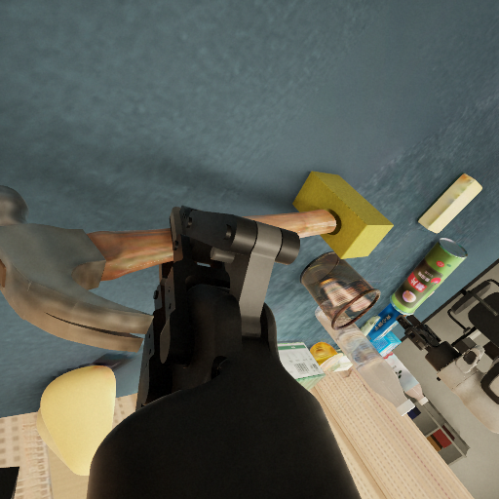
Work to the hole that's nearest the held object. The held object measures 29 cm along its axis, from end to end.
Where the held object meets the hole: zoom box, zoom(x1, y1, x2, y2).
zoom(220, 130, 370, 280)
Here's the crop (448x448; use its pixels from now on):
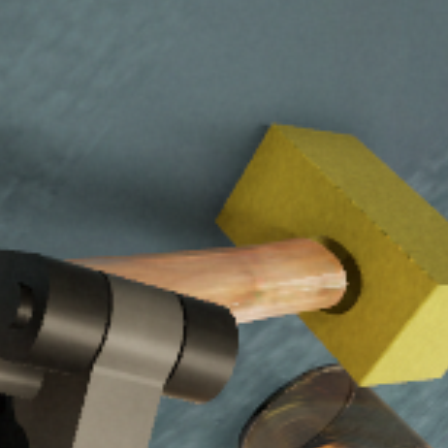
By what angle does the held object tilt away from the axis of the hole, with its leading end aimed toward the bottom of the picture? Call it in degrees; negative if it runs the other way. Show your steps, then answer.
Leading end at (312, 272)
50 mm back along its center line: (245, 283)
If it were straight, that would be at (215, 271)
The difference has a component of 11.6 px toward the bottom of the picture
At about 3.07 px/mm, that's 11.6 / 3.07 = 3.8 mm
Its rear end leans asin(3.8 / 50) = 4° that way, so its leading end points toward the top of the picture
Final answer: -4
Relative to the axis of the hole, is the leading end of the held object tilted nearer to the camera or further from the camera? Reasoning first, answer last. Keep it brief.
If it were straight, the held object would be seen about 39° from end-on
It's seen about 25° from end-on
Its rear end leans 39 - 25 = 14° nearer to the camera, so its leading end points further from the camera
Final answer: Further
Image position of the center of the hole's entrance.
(327, 274)
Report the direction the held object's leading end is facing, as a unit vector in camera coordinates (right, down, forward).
[0.62, -0.14, 0.77]
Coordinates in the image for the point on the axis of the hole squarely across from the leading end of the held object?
(314, 274)
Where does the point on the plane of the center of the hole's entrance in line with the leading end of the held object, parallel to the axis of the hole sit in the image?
(325, 272)
